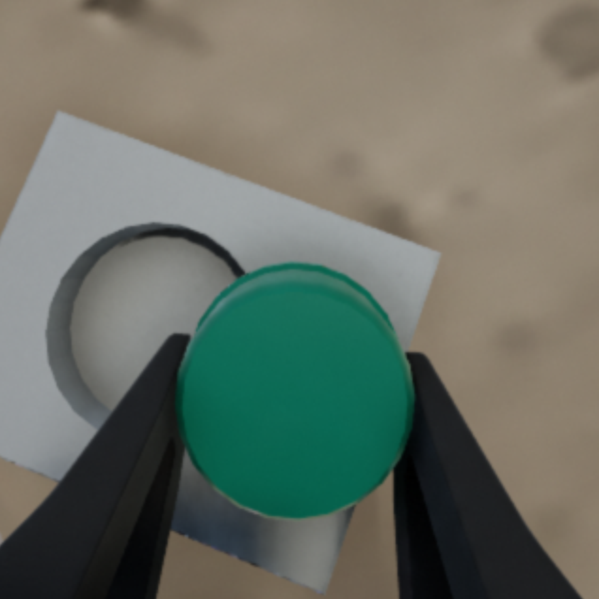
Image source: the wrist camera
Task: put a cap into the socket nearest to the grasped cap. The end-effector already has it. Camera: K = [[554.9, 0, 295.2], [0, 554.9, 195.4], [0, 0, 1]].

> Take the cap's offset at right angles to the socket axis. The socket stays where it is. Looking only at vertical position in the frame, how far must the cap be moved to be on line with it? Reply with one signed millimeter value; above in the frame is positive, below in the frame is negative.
+5.5 mm
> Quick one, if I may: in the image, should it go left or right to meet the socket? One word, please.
left
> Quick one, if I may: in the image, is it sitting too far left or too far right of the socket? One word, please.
right
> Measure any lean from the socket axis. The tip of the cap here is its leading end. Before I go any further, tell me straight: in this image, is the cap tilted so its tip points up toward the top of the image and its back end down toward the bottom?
Yes
